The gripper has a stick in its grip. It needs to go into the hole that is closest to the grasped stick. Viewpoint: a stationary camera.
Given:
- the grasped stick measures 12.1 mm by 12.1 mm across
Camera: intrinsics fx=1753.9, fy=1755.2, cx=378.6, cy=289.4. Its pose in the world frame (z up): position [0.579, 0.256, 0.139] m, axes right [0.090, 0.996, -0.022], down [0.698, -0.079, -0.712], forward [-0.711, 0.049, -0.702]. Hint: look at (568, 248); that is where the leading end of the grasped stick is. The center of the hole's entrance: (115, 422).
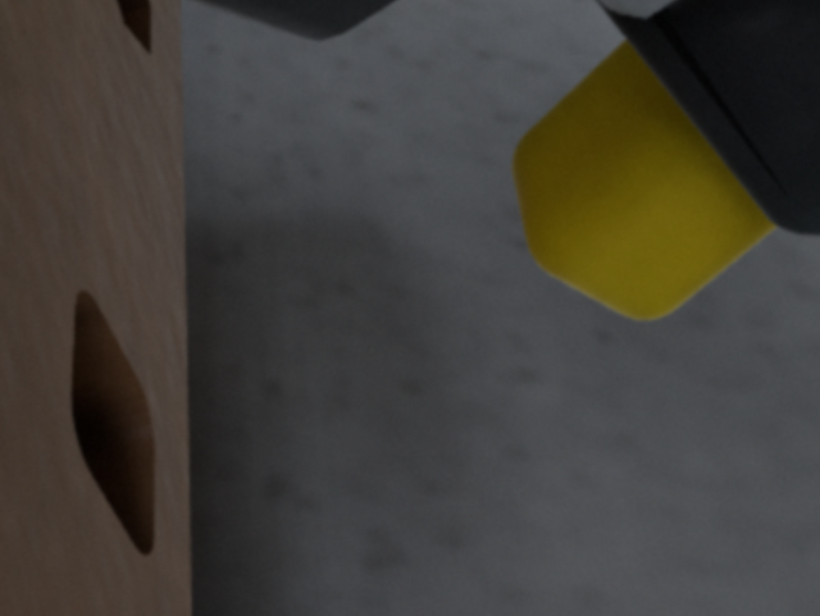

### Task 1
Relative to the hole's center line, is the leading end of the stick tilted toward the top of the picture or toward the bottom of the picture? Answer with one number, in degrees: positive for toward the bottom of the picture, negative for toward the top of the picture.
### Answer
24

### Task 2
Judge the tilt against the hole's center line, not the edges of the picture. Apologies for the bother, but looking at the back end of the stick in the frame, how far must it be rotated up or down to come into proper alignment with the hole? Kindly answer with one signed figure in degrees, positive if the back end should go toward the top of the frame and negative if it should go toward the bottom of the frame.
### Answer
-24°

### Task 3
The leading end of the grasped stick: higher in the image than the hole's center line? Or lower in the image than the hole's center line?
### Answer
Higher

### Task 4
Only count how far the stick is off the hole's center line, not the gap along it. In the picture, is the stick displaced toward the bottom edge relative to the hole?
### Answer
No

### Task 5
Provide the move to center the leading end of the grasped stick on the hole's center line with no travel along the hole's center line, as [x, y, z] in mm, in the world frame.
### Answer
[5.1, 0.0, -0.2]

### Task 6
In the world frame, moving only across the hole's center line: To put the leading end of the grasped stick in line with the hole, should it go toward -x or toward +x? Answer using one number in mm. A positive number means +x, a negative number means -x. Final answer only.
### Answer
5

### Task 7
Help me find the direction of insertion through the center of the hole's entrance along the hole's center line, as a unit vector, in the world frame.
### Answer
[0.00, -0.97, -0.23]

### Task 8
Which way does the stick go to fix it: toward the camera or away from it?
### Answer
Toward the camera, 3 mm.

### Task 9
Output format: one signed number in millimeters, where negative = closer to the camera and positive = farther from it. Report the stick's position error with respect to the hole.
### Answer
3

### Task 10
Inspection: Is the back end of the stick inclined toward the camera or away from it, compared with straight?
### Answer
The back end is inclined 28° toward the camera.

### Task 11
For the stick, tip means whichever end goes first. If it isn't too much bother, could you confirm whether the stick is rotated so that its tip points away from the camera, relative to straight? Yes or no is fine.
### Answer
Yes

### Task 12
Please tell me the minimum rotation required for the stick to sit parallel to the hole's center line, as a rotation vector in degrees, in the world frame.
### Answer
[-36, 0, 0]
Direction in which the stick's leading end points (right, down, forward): [-0.63, 0.59, 0.51]
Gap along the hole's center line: 31 mm
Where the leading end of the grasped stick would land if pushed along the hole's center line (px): (115, 362)
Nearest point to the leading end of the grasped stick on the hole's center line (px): (583, 306)
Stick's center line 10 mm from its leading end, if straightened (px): (723, 209)
